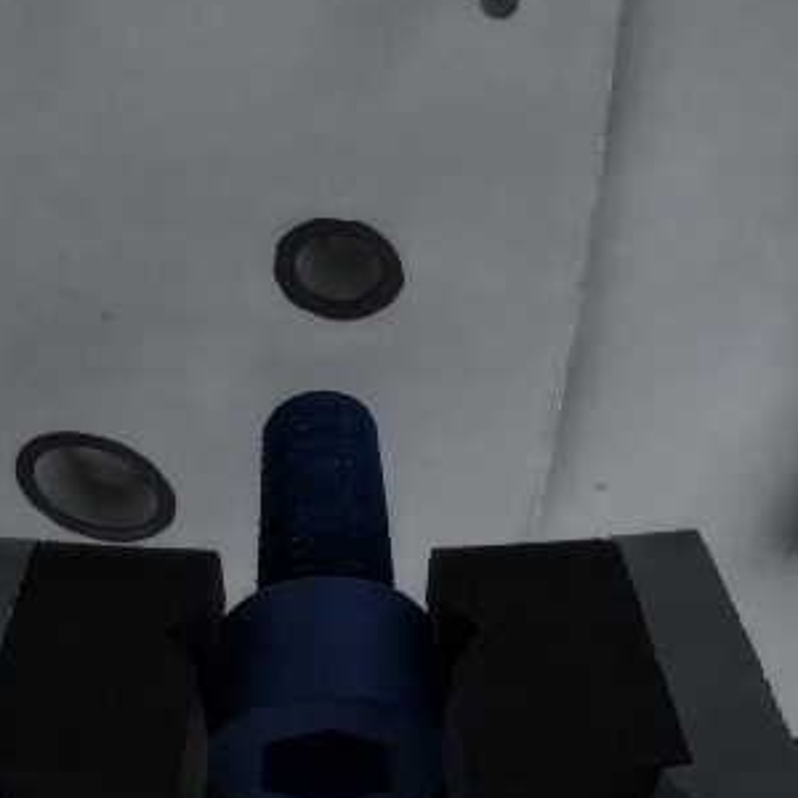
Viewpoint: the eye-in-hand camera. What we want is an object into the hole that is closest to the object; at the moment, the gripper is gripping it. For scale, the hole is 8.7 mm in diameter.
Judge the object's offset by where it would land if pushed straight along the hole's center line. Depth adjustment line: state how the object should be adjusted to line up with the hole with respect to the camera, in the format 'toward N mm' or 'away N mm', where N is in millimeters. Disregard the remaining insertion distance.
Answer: away 7.5 mm

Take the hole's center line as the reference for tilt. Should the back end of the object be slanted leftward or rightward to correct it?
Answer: It should be slanted leftward.

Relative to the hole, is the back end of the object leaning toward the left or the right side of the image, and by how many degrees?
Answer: Toward the right side, 6 degrees

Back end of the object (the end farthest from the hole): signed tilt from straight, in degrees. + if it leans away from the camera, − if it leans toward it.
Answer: -10°

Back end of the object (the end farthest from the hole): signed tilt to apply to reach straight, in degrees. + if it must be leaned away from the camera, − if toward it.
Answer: 10°

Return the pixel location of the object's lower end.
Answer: (319, 431)

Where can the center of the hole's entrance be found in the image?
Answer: (337, 271)

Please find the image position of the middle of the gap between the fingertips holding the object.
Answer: (326, 611)

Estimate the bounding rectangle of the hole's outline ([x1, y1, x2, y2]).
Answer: [293, 234, 382, 306]

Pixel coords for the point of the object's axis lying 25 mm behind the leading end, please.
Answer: (325, 713)

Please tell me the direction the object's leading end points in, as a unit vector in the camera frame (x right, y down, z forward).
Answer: [-0.01, -0.40, 0.91]

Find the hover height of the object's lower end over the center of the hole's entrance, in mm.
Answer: 28.8 mm

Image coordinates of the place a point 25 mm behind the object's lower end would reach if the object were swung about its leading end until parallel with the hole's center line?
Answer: (268, 746)

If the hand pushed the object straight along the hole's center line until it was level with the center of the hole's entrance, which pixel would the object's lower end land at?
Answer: (354, 210)
